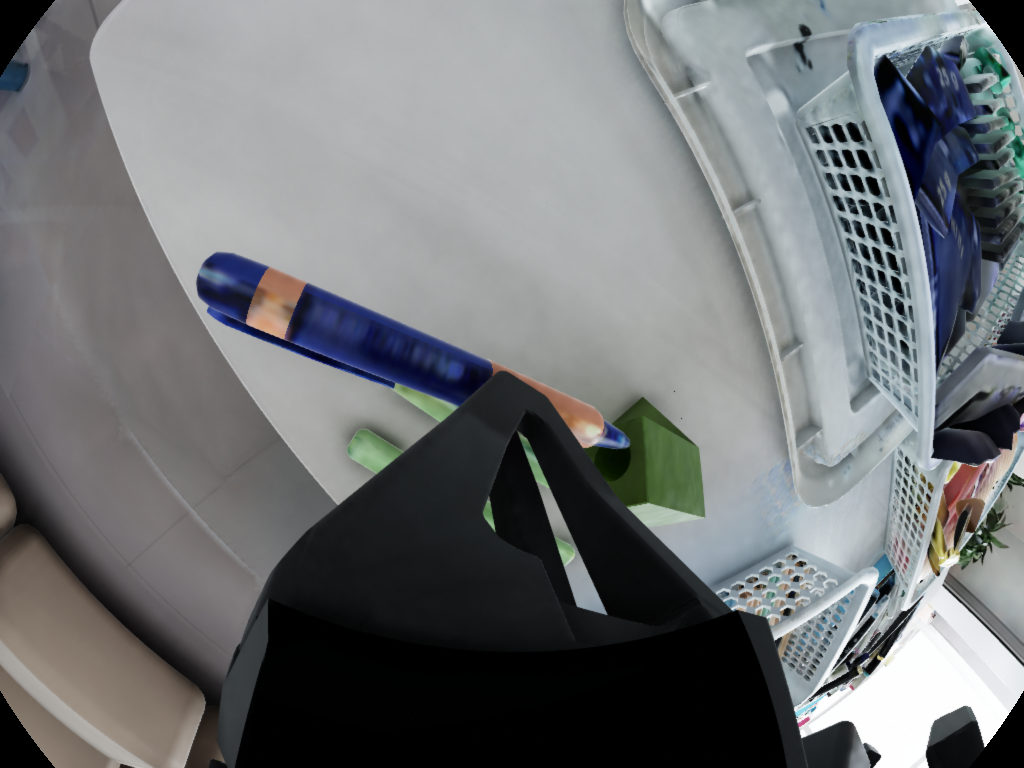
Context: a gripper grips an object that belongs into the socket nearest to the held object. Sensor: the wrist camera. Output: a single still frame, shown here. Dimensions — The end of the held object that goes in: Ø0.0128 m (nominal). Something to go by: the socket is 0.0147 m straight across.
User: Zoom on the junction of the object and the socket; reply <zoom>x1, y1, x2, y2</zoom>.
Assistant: <zoom>540, 390, 690, 540</zoom>
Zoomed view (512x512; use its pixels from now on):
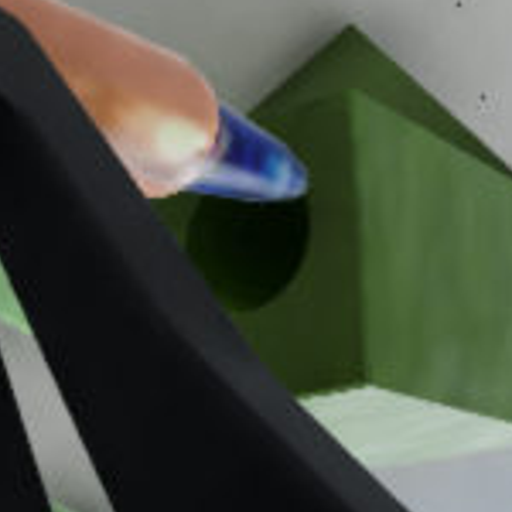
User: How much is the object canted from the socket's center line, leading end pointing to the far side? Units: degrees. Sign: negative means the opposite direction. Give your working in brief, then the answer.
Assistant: If it were straight, the object would be seen about 38° from end-on
It's seen about 44° from end-on
Its back end leans 44 - 38 = 6° to the far side, so its leading end points to the near side
So: -6
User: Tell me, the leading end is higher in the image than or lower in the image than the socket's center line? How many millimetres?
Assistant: 6.5 mm higher
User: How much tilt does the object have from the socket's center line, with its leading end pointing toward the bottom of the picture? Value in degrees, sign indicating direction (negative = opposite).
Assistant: -2
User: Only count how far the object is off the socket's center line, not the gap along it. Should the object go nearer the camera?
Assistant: No
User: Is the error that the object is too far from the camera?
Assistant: No
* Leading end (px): (295, 181)
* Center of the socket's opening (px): (245, 237)
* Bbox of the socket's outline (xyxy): [184, 162, 310, 313]
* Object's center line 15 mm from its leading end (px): (181, 138)
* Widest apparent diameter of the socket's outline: 155 px
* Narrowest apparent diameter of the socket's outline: 118 px
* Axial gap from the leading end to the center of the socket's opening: 2.8 mm
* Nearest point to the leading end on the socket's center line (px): (228, 230)
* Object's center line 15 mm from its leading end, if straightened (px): (195, 136)
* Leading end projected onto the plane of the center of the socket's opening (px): (311, 189)
